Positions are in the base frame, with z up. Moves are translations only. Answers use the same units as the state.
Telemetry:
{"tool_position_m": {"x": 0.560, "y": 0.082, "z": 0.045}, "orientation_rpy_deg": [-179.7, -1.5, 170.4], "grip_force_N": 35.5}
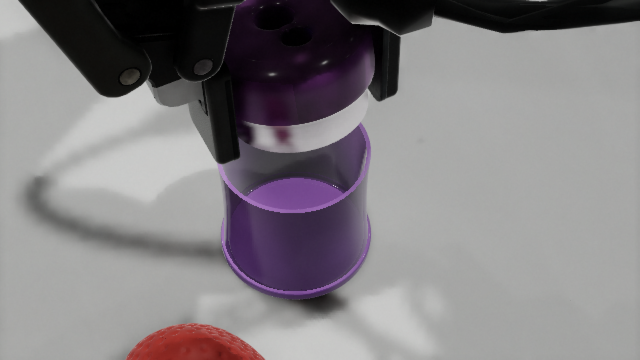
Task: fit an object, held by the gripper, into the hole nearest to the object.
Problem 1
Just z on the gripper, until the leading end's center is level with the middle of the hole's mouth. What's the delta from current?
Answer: {"x": 0.000, "y": 0.000, "z": -0.006}

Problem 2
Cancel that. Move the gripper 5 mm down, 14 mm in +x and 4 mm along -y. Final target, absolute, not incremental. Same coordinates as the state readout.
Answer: {"x": 0.574, "y": 0.078, "z": 0.040}
